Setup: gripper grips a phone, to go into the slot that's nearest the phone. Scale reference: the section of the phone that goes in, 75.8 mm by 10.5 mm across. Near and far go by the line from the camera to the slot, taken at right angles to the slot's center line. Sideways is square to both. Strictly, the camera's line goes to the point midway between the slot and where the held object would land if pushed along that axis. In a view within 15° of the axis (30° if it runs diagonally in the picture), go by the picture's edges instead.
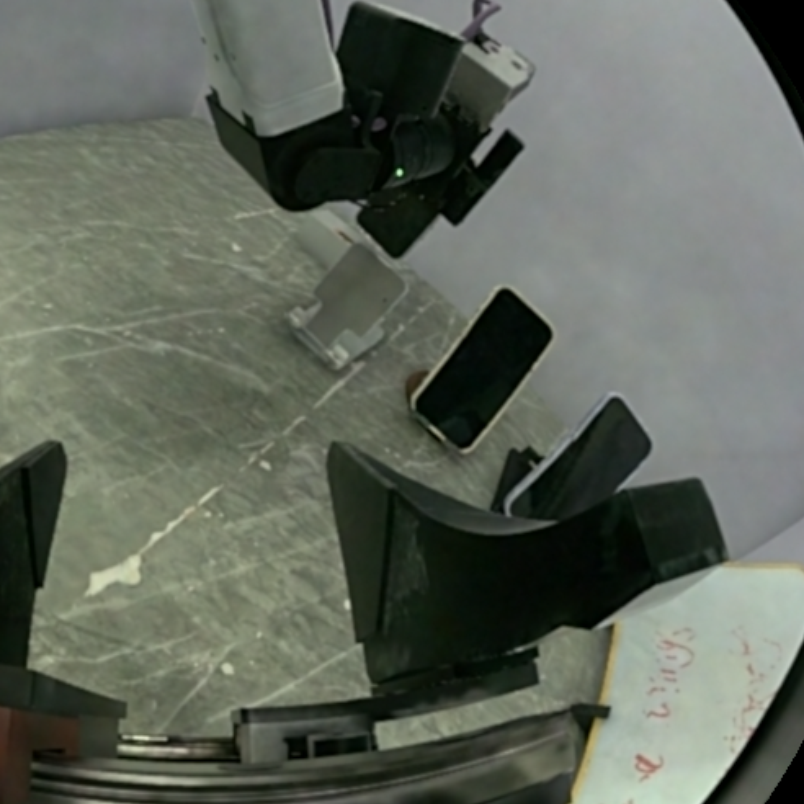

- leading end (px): (373,243)
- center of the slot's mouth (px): (364,252)
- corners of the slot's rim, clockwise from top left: (336,232), (341,231), (391,273), (387,275)
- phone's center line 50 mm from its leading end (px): (399,211)
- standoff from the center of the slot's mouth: 15.9 mm
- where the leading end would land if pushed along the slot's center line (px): (366,253)
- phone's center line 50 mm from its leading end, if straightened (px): (396,208)
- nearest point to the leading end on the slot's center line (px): (371,242)

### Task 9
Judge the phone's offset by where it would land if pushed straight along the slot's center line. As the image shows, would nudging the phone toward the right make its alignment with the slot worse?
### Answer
Yes

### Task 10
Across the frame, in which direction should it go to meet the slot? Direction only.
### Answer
left

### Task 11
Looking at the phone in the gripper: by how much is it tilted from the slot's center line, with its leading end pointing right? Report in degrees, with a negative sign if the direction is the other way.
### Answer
-5

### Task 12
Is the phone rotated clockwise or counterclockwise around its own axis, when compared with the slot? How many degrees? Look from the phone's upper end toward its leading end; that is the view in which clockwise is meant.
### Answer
clockwise, 1°
